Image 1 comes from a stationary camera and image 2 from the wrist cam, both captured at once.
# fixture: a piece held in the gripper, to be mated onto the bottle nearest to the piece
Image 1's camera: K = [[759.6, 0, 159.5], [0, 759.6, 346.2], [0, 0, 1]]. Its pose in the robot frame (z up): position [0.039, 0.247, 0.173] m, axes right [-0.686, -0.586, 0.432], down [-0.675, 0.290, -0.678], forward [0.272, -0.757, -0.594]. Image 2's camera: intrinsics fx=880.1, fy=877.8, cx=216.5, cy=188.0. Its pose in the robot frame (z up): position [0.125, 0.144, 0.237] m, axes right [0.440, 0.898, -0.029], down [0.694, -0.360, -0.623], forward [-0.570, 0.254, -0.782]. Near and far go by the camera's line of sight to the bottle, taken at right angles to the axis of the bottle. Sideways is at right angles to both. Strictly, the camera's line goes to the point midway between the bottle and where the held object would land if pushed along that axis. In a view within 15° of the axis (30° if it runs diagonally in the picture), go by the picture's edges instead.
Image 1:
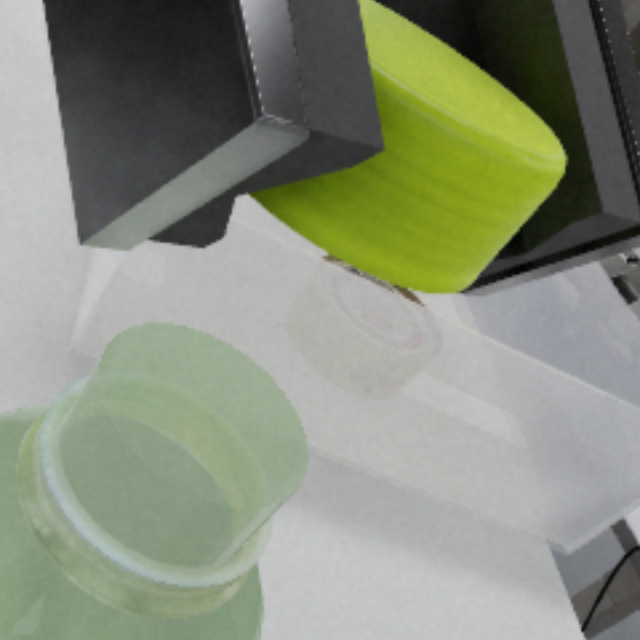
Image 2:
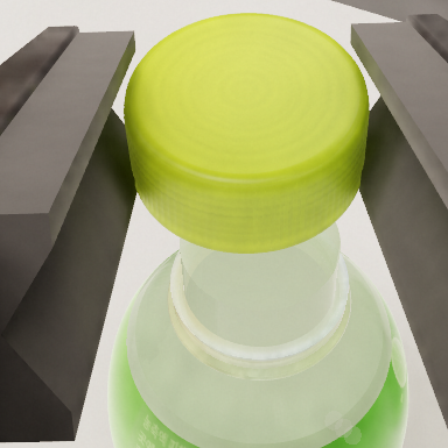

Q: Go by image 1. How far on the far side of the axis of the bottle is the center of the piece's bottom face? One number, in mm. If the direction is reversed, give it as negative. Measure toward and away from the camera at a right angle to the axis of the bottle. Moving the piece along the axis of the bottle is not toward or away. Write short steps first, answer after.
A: Image 1: leading end at [336, 182], bottle at [207, 407]
Image 2: leading end at [247, 157], bottle at [259, 240]
Let g be the gap along the axis, d the offset away from image 1's camera, and s the offset to the right in image 1
s ≈ -2.8 mm
In image 1 it looks 24.1 mm out along the axis: 0.79 g + 0.62 d + 0.01 s = 24.1
In image 2 it looks 10.9 mm out along the axis: 0.58 g - 0.55 d + 0.6 s = 10.9
Solving: g = 26.5 mm, d = 5.1 mm
Answer: 5.1
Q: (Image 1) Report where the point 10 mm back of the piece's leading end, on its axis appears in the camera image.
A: [403, 87]
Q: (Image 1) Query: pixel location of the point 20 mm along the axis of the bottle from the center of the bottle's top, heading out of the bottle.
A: [308, 271]
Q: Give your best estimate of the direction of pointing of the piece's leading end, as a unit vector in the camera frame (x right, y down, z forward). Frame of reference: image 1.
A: [-0.44, 0.69, 0.58]
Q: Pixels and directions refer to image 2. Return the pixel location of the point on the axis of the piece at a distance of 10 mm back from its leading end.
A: [245, 105]
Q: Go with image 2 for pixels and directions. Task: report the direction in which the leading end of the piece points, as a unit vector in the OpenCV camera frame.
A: [0.04, 0.61, 0.79]
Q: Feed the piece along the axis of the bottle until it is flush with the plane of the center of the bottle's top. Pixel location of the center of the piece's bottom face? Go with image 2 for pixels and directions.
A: [247, 269]
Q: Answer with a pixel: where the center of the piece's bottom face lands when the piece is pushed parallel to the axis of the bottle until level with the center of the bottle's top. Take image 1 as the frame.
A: [203, 370]
